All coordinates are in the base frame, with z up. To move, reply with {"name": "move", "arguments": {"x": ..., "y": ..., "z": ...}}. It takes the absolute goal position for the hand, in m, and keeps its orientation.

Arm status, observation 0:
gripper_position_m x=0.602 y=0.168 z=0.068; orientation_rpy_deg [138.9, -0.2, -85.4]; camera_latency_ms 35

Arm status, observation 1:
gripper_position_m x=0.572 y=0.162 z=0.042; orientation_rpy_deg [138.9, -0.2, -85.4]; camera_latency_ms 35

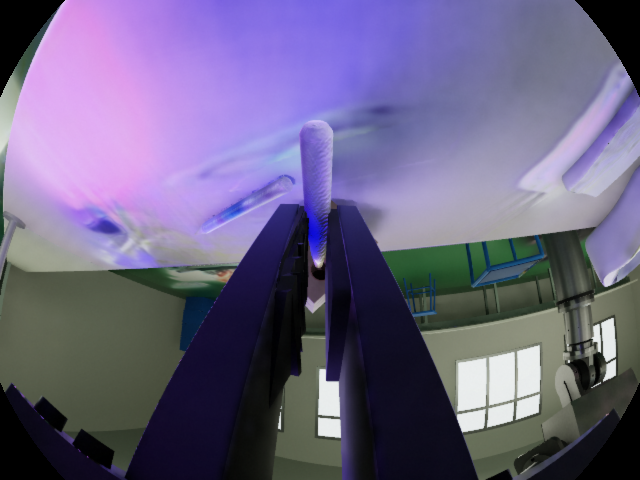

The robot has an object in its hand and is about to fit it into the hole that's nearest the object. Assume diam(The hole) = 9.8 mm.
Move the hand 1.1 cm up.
{"name": "move", "arguments": {"x": 0.572, "y": 0.162, "z": 0.053}}
